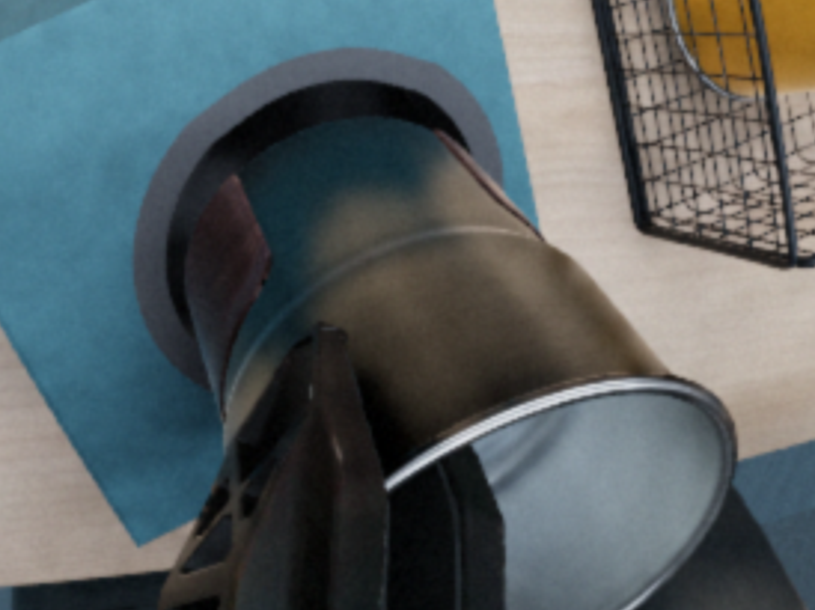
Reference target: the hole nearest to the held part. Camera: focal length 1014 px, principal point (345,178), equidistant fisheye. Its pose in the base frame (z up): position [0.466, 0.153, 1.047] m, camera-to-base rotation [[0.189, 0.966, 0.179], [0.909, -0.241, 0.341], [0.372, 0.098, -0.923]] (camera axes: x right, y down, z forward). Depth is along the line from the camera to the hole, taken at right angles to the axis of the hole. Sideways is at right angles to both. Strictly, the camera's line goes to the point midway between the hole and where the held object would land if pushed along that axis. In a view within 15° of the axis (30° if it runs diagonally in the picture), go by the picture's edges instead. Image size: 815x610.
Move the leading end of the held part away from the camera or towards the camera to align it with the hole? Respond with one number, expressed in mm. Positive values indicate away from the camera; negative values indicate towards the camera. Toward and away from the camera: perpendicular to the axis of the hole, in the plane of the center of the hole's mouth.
0.6
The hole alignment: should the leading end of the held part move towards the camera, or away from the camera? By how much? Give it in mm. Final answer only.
Away, 0.6 mm
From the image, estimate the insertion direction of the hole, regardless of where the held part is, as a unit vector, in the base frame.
[-0.30, 0.00, -0.95]
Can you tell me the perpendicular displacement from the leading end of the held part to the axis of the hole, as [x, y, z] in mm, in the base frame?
[0.3, 0.6, -0.1]
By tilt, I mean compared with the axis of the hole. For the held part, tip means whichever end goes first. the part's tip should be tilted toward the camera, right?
no
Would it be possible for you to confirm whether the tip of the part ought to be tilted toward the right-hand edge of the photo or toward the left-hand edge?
It ought to be tilted toward the left-hand edge.
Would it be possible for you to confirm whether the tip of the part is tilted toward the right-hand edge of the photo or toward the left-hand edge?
It is tilted toward the right-hand edge.
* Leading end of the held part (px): (339,249)
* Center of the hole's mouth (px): (331,239)
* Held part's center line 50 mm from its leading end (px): (434,418)
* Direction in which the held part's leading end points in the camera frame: [-0.33, -0.52, 0.79]
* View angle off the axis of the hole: 36 degrees
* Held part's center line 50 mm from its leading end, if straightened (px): (460,381)
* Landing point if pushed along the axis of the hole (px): (328,238)
